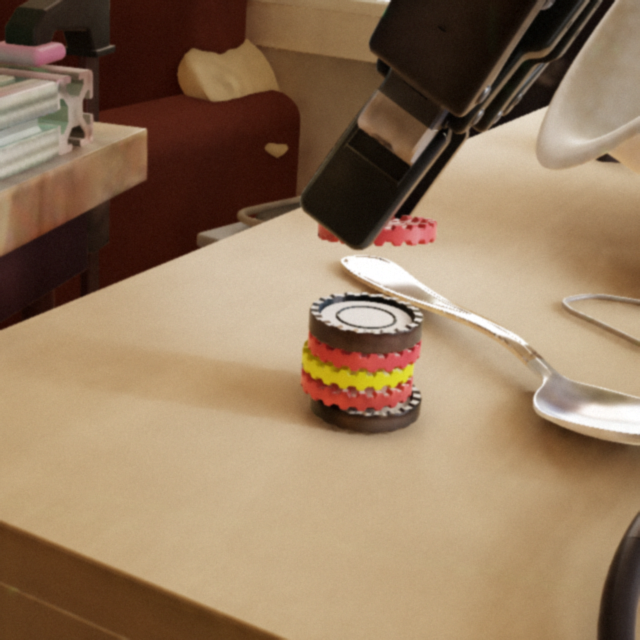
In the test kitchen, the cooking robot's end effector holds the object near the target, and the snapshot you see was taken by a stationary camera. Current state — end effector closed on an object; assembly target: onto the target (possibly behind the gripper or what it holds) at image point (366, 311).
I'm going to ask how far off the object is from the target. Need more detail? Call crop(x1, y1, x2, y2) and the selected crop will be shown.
crop(260, 150, 470, 360)
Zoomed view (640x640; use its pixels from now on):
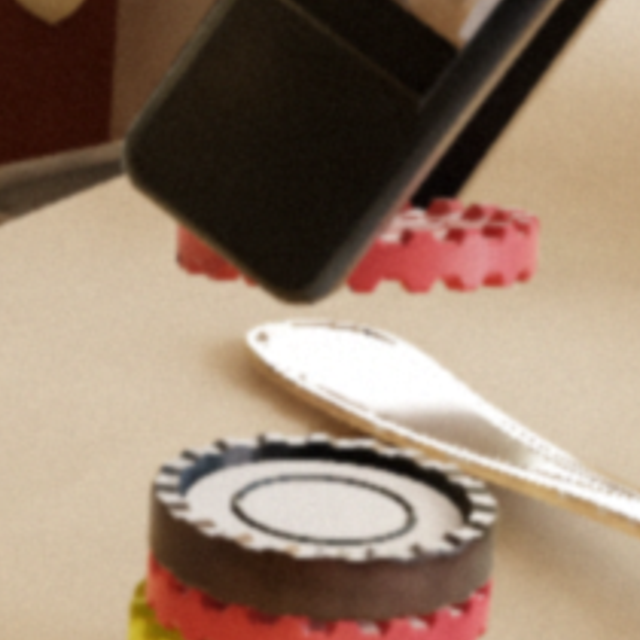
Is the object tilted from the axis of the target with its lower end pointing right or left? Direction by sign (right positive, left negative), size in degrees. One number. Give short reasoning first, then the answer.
Lower end at (356, 270)
10 mm back along its center line: (359, 157)
If it were straight, that would be at (365, 161)
The difference has a component of 6.3 px left
At about 11.41 px/mm, that's 6.3 / 11.41 = 0.6 mm
Its rear end leans asin(0.6 / 10) = 3° that way, so its lower end points right
Answer: 3
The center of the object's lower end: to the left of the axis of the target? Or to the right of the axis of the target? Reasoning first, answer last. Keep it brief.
Lower end at (356, 270), target at (325, 492)
Gap along the axis ≈ 21.7 mm
Pushed straight on, it lands at (336, 499)
Its miss has a component of 11.6 px right
Scale that way ≈ 10.99 px/mm
Offset = 11.6 / 10.99 = 1.1 mm
Answer: Right
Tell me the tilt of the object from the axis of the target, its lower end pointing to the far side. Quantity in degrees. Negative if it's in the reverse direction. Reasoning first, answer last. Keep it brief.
If it were straight, the object would be seen about 73° from end-on
It's seen about 83° from end-on
Its rear end leans 83 - 73 = 10° to the far side, so its lower end points to the near side
Answer: -10
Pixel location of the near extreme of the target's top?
(319, 557)
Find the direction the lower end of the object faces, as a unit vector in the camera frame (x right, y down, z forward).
[-0.02, 0.98, 0.19]
